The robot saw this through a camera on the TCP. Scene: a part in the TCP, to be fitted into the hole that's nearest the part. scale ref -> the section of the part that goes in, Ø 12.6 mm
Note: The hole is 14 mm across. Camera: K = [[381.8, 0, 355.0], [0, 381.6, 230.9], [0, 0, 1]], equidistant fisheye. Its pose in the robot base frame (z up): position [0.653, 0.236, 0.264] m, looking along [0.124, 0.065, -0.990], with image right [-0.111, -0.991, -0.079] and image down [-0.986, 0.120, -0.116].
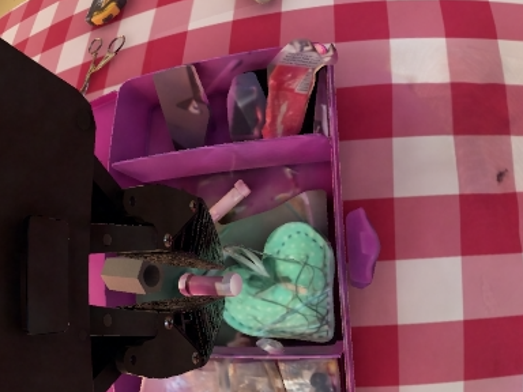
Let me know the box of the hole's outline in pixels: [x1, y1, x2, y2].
[143, 264, 159, 287]
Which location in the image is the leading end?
[185, 284]
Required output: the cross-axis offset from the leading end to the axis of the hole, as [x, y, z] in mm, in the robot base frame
[3.2, -0.9, -2.0]
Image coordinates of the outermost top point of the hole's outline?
[152, 264]
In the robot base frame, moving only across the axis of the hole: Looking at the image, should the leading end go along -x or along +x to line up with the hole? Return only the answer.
+x
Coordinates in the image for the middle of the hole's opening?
[151, 275]
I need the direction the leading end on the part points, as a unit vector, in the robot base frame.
[0.12, 0.97, -0.22]
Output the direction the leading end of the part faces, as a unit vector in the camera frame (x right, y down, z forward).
[-0.95, 0.03, 0.30]
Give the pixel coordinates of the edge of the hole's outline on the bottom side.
[151, 287]
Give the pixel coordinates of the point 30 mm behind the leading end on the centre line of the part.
[228, 287]
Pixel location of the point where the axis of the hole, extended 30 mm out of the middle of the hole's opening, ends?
[185, 278]
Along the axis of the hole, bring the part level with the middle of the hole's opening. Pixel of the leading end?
[149, 281]
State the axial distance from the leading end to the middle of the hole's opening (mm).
31.8 mm
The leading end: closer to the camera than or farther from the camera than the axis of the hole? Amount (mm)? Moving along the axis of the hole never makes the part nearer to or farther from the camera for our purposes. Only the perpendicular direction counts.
closer, 1.9 mm
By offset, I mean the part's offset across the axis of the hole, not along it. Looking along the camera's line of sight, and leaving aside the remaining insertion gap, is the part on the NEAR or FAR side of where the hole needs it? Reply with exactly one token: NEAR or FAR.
NEAR
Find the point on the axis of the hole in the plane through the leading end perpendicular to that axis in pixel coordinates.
[188, 278]
